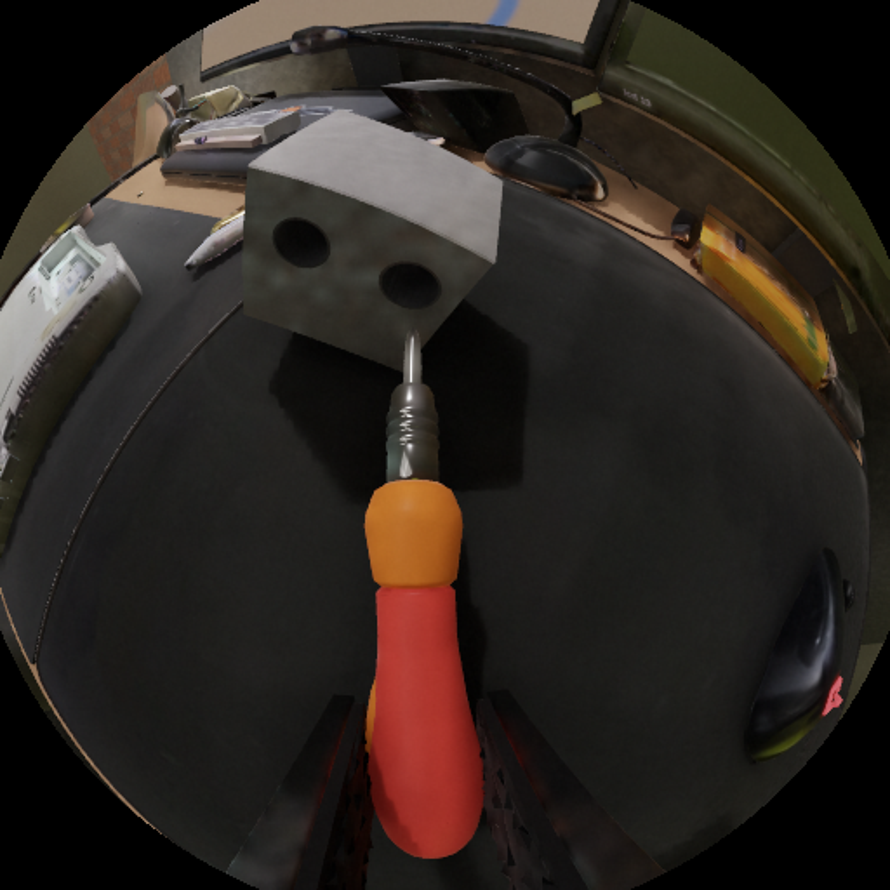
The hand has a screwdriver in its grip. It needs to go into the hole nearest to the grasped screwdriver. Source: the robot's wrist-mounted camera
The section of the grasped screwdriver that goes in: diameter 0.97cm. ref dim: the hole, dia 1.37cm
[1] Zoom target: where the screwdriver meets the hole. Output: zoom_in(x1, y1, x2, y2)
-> zoom_in(240, 100, 570, 430)
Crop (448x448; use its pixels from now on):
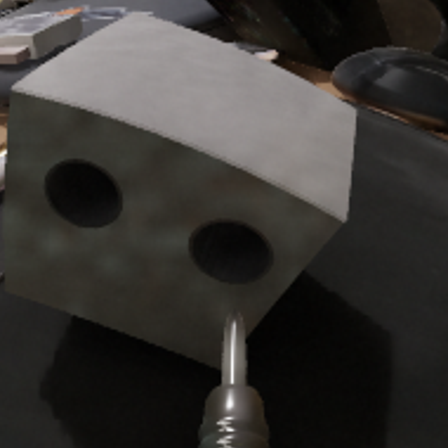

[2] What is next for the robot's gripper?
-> Swing the screwdriver's tail end 11 deg left, pivoting on its leading end. Move the screwdriver 4 mm left and 2 mm toward the camera. Then slide it straight in.
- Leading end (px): (235, 310)
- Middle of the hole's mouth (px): (230, 253)
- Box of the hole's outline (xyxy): [191, 222, 269, 281]
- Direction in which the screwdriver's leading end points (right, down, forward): [-0.04, -0.94, 0.34]
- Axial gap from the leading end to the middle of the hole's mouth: 11 mm
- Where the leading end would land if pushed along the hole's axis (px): (247, 266)
